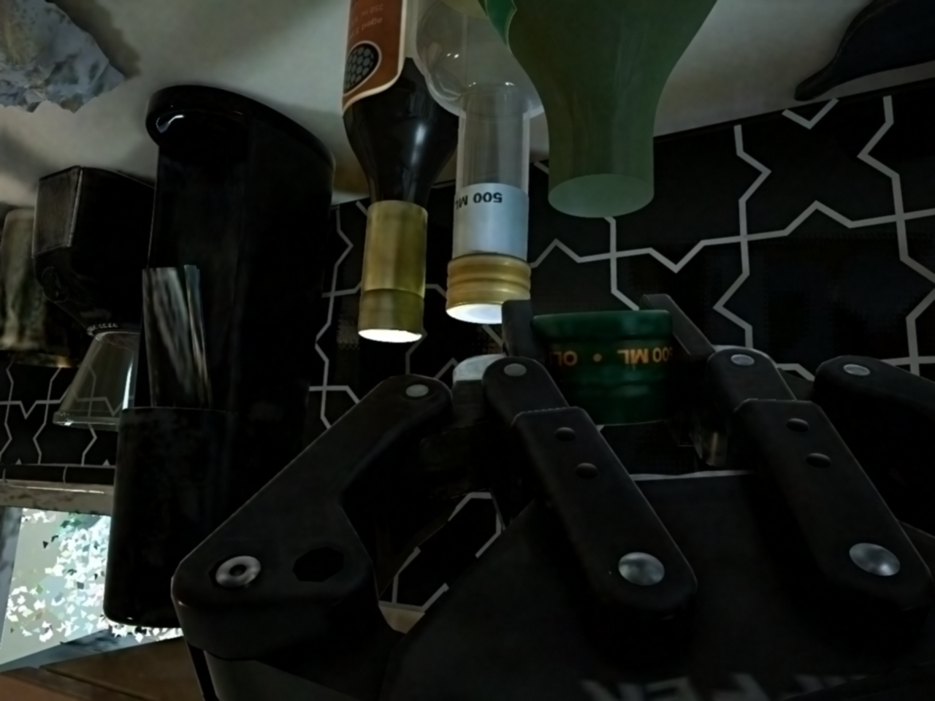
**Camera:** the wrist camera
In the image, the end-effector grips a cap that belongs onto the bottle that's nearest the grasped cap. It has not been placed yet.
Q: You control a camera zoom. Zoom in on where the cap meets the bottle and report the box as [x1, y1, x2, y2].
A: [430, 130, 840, 540]
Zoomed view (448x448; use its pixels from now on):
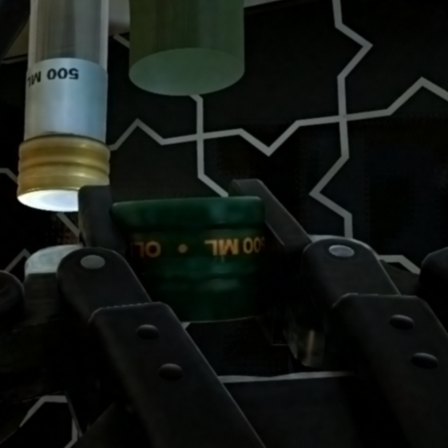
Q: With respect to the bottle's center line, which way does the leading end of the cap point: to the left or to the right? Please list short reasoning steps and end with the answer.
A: Leading end at (185, 200)
20 mm back along its center line: (188, 297)
If it were straight, that would be at (184, 297)
The difference has a component of 3.5 px to the right
At about 5.05 px/mm, that's 3.5 / 5.05 = 0.7 mm
Its tail end leans asin(0.7 / 20) = 2° that way, so its leading end points to the left
So: left
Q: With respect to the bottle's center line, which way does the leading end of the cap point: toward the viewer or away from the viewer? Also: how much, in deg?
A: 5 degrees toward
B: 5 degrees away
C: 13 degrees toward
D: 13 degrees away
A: C
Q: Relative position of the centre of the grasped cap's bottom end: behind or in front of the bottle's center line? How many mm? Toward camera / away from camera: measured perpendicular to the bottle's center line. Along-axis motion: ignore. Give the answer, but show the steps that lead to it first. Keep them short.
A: Leading end at (185, 200), bottle at (185, 73)
Gap along the axis ≈ 31.2 mm
Pushed straight on, it lands at (185, 58)
Its miss has a component of 15.1 px toward the viewer
Scale that way ≈ 1.96 px/mm
Offset = 15.1 / 1.96 = 7.7 mm
So: in front, 7.7 mm
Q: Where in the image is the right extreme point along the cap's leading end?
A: (264, 196)
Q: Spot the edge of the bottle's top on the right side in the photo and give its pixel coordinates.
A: (245, 71)
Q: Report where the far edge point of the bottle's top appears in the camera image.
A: (185, 95)
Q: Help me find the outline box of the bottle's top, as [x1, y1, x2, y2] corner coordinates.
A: [128, 47, 245, 95]
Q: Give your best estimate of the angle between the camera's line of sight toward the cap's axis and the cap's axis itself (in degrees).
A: 89 degrees
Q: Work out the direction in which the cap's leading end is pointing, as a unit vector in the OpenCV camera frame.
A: [-0.04, -1.00, -0.02]
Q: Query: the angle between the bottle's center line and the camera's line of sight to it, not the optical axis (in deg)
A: 66 degrees
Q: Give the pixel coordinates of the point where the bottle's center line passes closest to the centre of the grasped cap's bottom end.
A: (185, 209)
